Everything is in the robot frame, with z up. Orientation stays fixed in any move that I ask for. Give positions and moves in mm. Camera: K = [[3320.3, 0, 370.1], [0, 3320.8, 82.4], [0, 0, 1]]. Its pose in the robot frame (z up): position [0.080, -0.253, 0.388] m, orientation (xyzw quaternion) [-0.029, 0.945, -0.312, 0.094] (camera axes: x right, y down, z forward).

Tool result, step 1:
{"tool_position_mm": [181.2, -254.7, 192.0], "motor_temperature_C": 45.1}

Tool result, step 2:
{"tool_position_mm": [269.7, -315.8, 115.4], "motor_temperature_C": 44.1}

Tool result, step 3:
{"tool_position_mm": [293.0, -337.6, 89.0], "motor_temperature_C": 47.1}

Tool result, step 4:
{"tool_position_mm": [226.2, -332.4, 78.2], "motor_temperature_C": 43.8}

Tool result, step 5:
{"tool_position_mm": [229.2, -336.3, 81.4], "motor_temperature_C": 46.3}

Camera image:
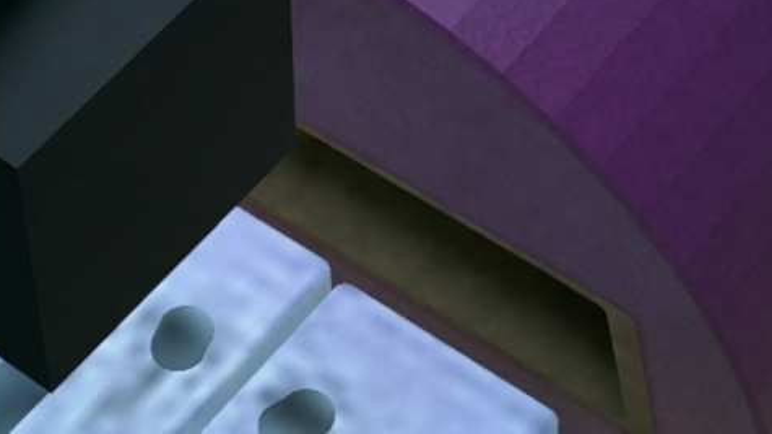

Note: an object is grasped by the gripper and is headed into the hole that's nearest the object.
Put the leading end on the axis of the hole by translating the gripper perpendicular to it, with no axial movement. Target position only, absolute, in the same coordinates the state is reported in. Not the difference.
[232.0, -338.1, 81.4]
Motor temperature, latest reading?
46.3 C
